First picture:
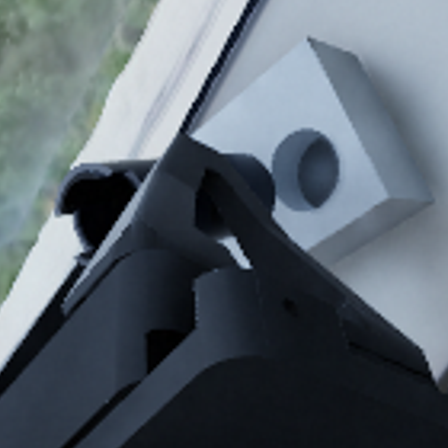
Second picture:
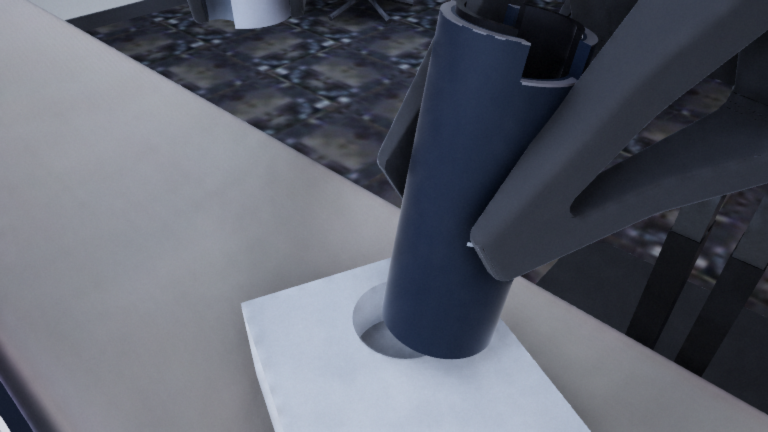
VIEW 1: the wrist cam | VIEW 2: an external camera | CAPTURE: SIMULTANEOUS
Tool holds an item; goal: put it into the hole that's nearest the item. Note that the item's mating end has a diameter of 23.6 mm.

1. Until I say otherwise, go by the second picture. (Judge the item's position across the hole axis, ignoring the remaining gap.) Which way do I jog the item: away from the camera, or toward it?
away
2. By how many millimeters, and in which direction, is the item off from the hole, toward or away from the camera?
11.9 mm toward the camera
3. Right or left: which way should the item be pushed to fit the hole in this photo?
It should be pushed to the left.
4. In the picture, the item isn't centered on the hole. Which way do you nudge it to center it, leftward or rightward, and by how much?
Leftward, 7.4 mm
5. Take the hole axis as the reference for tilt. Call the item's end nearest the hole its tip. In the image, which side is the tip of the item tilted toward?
Left
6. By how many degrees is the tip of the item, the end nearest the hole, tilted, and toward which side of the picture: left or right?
7° to the left
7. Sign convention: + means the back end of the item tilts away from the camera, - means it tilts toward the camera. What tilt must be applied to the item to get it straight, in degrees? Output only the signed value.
-6
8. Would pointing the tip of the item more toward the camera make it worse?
Yes
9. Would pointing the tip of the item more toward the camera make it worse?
Yes
